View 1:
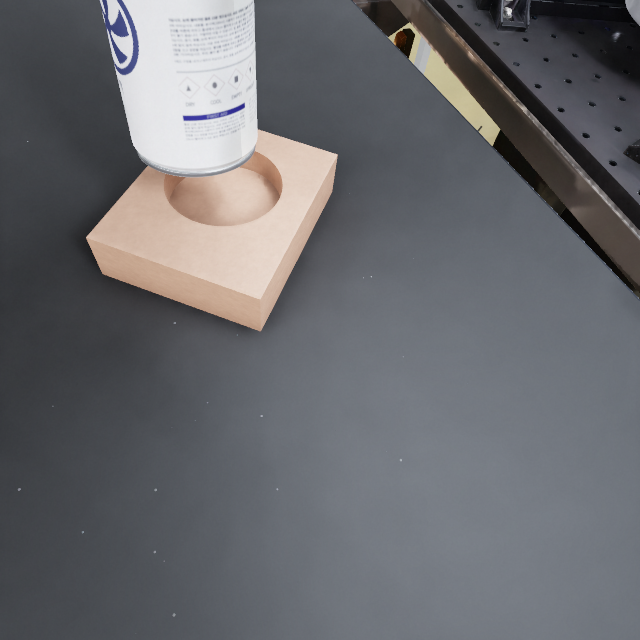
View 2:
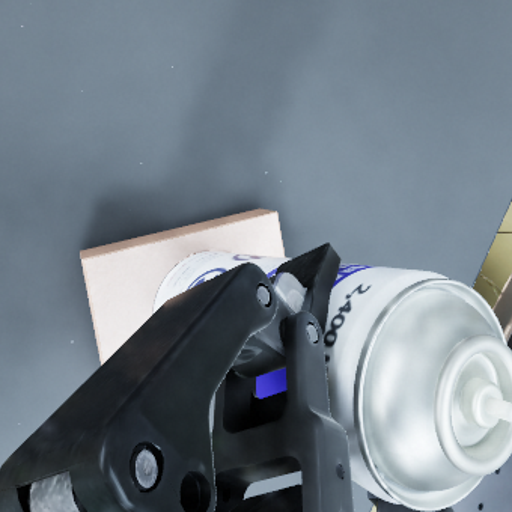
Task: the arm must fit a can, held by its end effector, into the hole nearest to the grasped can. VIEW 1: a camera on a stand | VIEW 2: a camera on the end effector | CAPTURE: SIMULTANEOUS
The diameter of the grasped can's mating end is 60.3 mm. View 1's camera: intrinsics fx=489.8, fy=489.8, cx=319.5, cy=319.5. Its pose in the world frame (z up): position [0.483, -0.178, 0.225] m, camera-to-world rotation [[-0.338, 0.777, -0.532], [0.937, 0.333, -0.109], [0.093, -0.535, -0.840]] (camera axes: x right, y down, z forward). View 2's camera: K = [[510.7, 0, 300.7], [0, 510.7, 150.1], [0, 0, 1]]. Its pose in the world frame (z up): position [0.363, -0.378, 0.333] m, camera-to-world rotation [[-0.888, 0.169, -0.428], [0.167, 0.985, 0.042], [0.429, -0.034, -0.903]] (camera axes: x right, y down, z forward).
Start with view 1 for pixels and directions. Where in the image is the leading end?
(197, 145)

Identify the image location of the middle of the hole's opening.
(224, 182)

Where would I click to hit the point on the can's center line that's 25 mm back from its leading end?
(191, 95)

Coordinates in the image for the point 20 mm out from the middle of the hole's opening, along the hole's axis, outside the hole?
(221, 153)

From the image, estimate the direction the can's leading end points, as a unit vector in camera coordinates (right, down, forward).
[-0.07, 0.66, 0.75]

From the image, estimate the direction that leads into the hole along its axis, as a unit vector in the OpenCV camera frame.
[-0.09, 0.53, 0.84]

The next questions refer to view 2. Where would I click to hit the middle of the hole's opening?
(210, 304)

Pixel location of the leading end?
(205, 307)

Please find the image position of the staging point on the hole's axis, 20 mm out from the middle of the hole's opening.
(220, 312)

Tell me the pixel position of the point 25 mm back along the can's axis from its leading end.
(224, 314)

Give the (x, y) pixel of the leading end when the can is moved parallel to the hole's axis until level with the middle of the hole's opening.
(193, 295)

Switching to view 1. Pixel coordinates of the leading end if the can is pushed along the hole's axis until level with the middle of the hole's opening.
(203, 189)

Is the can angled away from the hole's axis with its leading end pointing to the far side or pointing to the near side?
Near side

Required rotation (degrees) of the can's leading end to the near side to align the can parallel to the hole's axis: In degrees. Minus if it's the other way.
-9

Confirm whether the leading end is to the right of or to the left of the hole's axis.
Left

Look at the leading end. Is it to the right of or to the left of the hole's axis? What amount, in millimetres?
11.6 mm left

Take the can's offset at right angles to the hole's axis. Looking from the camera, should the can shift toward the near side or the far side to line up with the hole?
Far side

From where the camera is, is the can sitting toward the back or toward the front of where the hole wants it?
front

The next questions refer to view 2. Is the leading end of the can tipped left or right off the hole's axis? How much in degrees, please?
7° left

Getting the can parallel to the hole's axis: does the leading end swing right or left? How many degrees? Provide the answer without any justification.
7° right
